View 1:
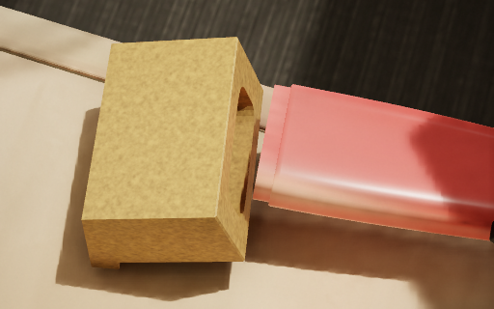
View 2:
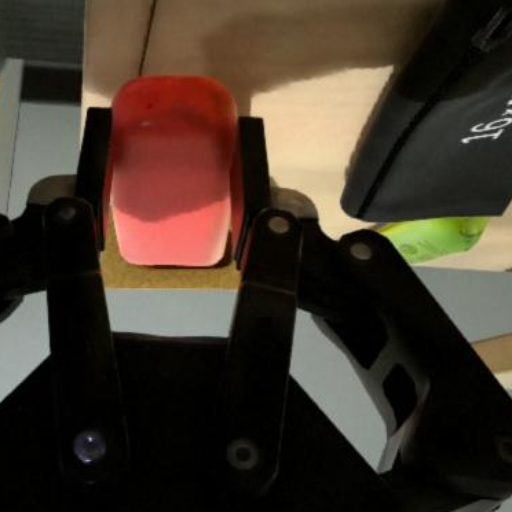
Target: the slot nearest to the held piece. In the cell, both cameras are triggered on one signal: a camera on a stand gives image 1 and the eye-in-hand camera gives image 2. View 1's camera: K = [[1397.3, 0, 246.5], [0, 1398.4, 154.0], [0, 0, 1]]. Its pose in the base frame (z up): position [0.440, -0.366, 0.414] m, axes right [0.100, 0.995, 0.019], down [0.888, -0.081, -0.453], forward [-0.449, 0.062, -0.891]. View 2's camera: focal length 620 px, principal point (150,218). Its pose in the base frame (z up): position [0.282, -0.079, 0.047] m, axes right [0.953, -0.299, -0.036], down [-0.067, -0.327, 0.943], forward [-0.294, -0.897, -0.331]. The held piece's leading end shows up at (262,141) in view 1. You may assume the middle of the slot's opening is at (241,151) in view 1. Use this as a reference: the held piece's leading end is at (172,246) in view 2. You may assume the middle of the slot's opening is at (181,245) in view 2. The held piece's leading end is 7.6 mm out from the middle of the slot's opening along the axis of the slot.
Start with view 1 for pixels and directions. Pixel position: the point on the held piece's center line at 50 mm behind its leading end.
(399,167)

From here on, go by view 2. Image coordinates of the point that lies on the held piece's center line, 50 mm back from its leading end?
(172,198)

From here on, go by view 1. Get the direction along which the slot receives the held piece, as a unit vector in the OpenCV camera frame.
[-0.96, 0.03, 0.27]

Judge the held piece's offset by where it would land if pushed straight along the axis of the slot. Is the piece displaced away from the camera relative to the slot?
Yes

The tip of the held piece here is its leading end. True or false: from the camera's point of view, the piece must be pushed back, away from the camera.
False

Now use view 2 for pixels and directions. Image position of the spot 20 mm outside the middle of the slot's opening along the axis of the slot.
(179,245)

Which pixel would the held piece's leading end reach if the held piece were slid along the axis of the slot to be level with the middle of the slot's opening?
(173,246)

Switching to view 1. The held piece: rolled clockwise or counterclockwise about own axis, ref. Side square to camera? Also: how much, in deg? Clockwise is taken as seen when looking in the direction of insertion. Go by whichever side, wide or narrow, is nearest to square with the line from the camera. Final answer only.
clockwise, 27°

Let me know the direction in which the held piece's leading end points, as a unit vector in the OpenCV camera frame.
[-0.98, -0.19, 0.00]

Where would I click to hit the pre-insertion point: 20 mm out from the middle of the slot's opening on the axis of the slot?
(295,149)

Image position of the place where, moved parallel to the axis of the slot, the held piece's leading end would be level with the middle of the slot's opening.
(242,141)

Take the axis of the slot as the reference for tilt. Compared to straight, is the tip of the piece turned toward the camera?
Yes

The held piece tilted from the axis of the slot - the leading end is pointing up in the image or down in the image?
up

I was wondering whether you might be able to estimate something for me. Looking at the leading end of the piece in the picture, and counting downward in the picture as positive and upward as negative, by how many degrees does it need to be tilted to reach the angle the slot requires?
+13°
